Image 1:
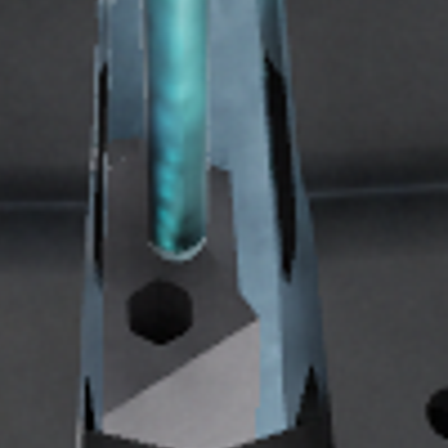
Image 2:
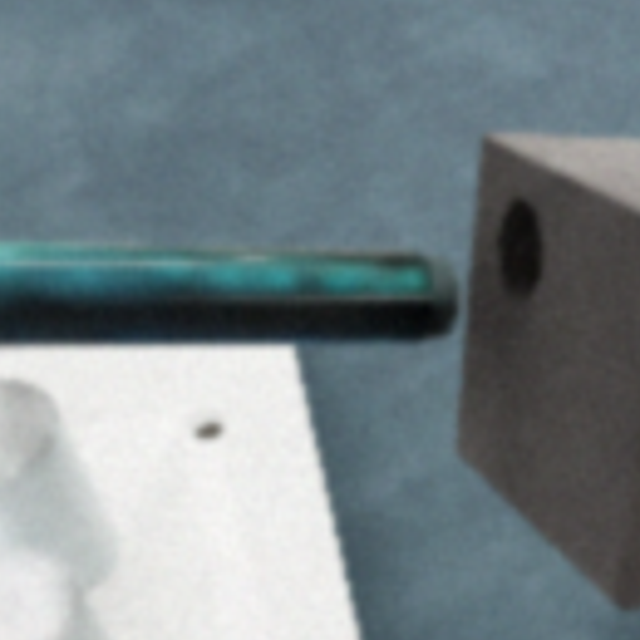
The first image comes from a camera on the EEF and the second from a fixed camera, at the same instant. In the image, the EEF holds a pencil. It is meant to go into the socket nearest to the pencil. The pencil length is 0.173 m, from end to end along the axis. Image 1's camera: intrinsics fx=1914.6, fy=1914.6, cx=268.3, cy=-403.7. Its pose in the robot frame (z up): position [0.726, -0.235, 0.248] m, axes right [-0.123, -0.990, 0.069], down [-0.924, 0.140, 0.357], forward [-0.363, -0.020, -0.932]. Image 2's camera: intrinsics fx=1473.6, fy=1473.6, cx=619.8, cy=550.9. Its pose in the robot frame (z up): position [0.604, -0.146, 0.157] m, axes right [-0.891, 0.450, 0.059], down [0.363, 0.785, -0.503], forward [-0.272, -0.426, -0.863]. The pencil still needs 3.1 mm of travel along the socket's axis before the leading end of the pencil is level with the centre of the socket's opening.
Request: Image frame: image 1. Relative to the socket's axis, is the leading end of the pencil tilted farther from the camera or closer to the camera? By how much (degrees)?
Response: farther, 1 degree
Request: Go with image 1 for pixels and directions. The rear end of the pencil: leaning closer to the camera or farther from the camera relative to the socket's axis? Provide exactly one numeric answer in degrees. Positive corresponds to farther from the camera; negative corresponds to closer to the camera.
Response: -1
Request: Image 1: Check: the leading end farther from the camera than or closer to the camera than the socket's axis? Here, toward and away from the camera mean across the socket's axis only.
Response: farther
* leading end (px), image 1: [177, 239]
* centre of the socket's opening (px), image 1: [160, 311]
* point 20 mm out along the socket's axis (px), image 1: [158, 212]
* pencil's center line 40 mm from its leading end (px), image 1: [175, 28]
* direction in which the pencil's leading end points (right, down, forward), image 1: [-0.03, 0.76, 0.65]
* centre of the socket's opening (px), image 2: [520, 252]
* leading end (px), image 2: [449, 297]
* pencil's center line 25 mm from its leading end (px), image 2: [126, 295]
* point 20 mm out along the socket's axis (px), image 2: [260, 250]
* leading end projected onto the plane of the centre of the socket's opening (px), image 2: [485, 297]
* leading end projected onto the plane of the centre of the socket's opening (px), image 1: [177, 253]
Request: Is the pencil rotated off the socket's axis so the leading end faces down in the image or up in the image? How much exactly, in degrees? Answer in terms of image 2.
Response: down, 1 degree
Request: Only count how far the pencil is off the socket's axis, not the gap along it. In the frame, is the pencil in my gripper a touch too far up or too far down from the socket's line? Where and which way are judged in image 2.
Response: down
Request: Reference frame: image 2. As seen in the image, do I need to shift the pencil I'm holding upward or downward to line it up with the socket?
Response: upward
